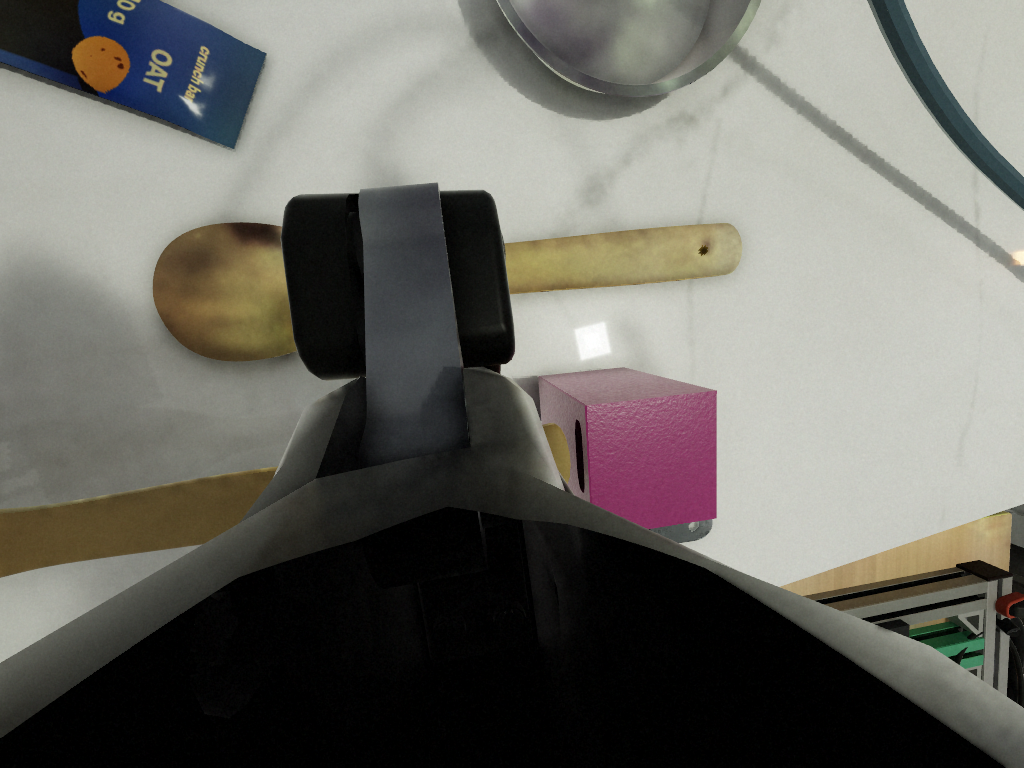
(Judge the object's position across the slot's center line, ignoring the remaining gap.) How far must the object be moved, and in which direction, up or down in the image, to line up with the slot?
1 mm down
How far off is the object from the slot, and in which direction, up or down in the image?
1 mm up
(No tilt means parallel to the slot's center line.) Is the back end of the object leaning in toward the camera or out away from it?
away
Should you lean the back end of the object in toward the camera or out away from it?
toward
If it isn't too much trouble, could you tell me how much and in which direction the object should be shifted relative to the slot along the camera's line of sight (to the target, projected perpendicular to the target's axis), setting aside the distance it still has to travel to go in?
3 mm away from the camera
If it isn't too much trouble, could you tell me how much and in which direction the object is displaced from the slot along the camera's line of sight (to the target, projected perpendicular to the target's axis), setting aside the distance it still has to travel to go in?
3 mm toward the camera
